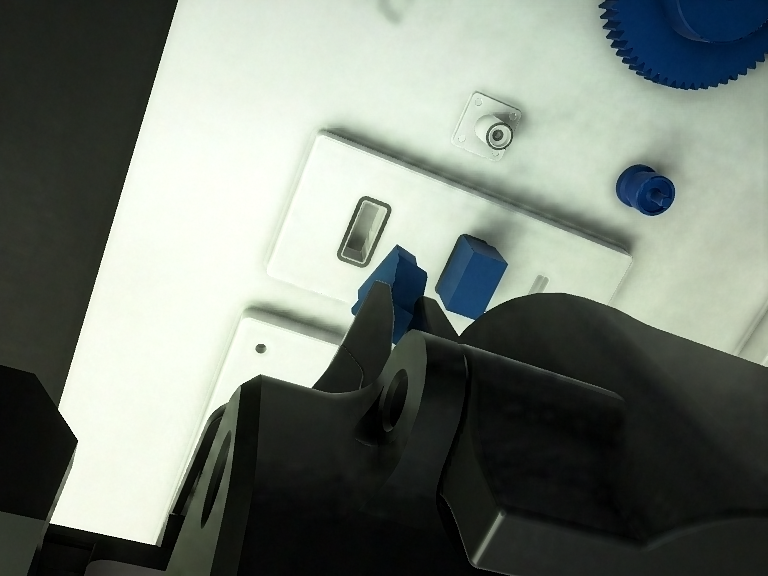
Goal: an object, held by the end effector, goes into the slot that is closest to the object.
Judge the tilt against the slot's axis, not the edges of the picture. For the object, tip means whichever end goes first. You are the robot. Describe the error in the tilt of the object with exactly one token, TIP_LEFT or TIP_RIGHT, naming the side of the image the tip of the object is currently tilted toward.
TIP_RIGHT
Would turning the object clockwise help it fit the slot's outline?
No.
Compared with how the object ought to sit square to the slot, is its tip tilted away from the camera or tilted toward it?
Toward it
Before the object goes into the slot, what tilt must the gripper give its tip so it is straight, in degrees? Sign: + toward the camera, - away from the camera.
-6°
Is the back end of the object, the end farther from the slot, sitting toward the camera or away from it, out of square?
Away from it
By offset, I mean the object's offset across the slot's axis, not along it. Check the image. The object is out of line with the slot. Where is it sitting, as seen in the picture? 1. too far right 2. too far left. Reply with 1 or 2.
1
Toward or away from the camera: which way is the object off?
Away from the camera
